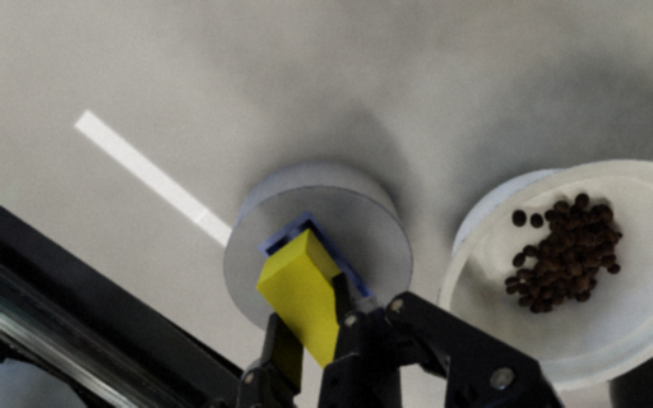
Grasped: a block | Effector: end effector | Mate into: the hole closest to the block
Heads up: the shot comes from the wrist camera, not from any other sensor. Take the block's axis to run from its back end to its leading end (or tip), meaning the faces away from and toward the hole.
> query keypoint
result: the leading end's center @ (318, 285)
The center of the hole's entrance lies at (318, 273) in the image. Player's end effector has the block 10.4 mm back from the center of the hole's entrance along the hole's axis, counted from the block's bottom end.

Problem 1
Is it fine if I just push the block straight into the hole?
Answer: No. Tilt the block's back end 7 deg away from the camera, pivoting on its leading end. Then guide it straight in.
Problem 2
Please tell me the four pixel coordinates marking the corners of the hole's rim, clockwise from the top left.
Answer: (262, 248), (310, 218), (371, 297), (326, 321)
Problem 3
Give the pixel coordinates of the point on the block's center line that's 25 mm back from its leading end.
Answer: (318, 311)
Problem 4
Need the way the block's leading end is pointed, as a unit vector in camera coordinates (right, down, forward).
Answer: [-0.01, -0.31, 0.95]
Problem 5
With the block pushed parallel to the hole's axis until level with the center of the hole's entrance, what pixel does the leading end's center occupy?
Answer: (318, 273)
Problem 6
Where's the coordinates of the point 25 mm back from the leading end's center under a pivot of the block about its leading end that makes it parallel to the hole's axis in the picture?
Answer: (319, 316)
